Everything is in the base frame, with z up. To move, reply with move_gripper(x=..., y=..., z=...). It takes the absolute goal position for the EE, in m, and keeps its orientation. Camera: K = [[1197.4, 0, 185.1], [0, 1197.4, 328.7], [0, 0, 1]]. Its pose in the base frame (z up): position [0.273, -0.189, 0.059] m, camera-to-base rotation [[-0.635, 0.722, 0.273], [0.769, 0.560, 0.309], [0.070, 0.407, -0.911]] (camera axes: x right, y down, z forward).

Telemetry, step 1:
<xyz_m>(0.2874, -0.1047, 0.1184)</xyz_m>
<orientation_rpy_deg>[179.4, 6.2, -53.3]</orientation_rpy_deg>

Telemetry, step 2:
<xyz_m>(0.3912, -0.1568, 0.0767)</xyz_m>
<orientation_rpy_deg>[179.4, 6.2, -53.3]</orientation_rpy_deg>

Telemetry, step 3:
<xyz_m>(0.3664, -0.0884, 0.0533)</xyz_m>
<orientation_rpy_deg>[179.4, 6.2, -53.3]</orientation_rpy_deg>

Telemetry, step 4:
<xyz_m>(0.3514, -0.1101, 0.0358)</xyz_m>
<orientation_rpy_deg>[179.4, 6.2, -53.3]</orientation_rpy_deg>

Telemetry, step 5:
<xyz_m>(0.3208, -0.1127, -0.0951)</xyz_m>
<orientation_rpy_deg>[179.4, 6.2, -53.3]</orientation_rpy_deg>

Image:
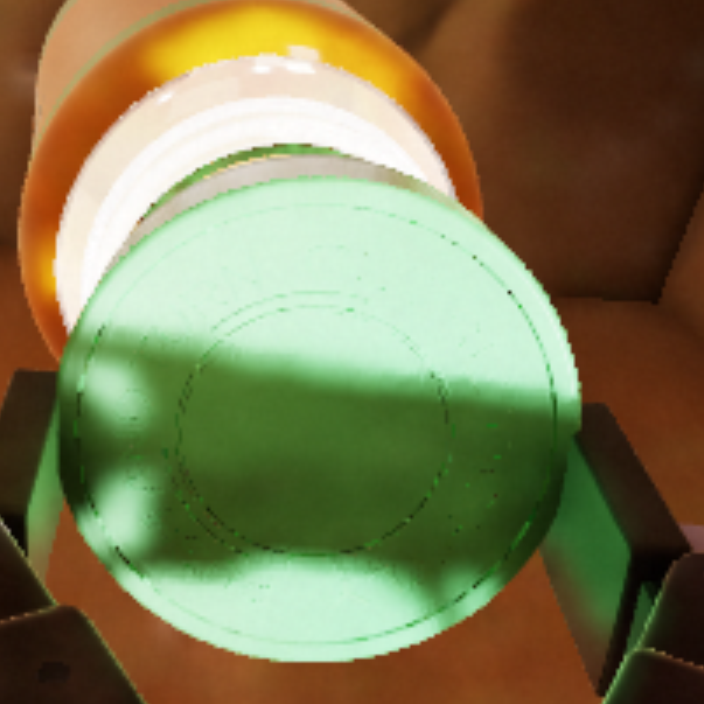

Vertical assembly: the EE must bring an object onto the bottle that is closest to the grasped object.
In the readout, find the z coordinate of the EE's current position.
-0.0951

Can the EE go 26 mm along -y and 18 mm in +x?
move_gripper(x=0.3388, y=-0.1387, z=-0.0951)

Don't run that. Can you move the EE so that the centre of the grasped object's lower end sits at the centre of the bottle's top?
move_gripper(x=0.3204, y=-0.1134, z=-0.1142)
